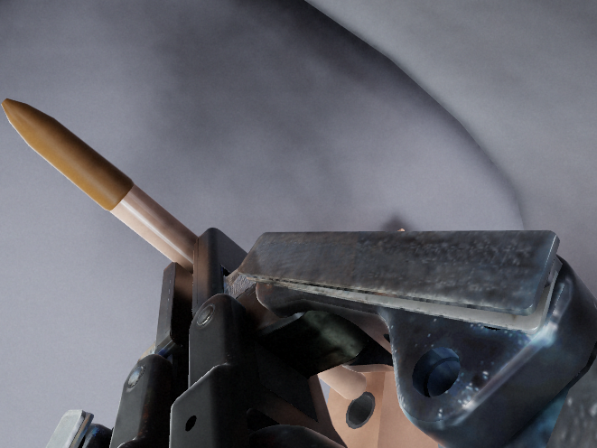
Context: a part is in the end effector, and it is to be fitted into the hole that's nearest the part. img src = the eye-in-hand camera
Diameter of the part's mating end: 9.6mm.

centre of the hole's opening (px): [360, 409]
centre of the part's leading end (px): [357, 388]
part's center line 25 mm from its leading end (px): [303, 344]
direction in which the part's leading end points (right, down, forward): [0.69, 0.63, 0.36]
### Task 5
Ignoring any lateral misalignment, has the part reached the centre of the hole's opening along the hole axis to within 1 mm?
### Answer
no
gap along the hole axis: 6 mm
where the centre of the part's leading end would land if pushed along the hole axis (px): [369, 397]
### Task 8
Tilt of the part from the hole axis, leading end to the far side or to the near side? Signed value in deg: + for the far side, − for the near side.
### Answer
1
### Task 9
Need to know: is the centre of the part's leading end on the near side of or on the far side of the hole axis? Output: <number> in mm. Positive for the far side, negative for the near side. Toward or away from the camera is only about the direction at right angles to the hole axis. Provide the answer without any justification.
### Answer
0
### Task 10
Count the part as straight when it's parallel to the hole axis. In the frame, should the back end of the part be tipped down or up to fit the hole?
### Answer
down
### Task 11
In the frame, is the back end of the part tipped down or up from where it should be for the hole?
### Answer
up
